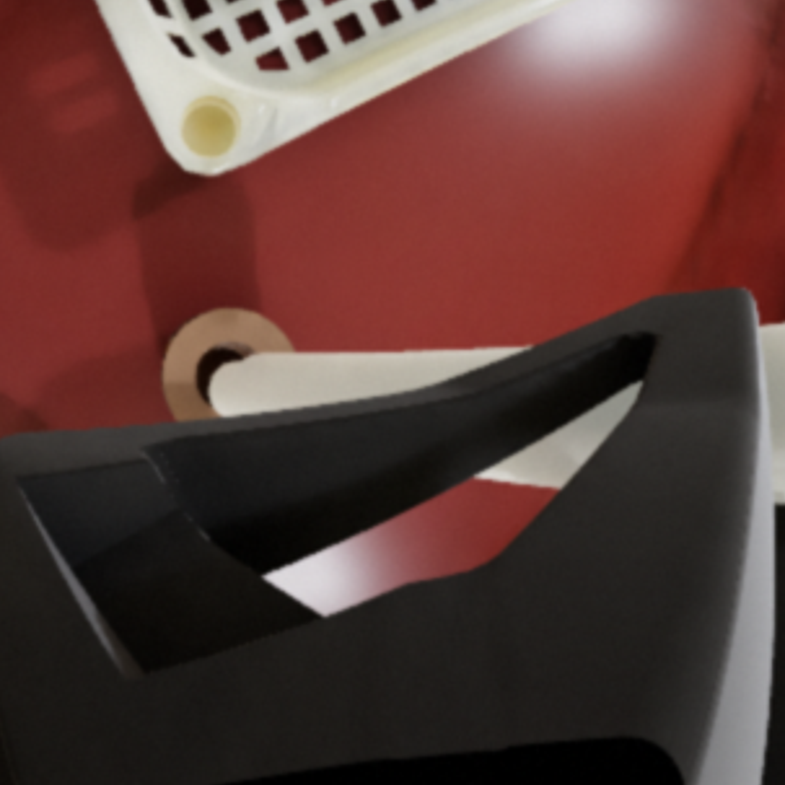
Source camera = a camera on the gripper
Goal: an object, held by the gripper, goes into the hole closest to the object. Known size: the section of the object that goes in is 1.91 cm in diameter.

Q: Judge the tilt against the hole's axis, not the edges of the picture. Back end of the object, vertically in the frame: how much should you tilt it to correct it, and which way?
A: 2°, up
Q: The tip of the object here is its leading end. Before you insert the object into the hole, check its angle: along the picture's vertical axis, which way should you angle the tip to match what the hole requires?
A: Down
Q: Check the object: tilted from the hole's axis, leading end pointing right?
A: No
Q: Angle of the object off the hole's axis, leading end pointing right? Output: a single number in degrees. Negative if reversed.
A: -20
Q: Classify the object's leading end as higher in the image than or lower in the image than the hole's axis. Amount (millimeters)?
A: 3.6 mm lower
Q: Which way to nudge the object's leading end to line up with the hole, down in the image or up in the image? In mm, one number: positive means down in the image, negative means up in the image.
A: -3.6
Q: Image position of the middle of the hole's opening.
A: x=231, y=377
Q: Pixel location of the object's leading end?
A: x=235, y=390
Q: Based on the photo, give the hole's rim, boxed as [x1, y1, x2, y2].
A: [195, 341, 268, 413]
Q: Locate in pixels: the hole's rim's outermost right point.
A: x=268, y=379
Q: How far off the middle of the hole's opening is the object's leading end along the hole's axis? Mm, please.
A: Unclear from nearly end-on: probably 16 to 36 mm. A side view would help.
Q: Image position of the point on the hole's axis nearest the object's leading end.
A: x=238, y=376
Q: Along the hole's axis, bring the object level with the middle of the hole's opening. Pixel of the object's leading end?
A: x=229, y=390
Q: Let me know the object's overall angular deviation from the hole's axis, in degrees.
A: 20
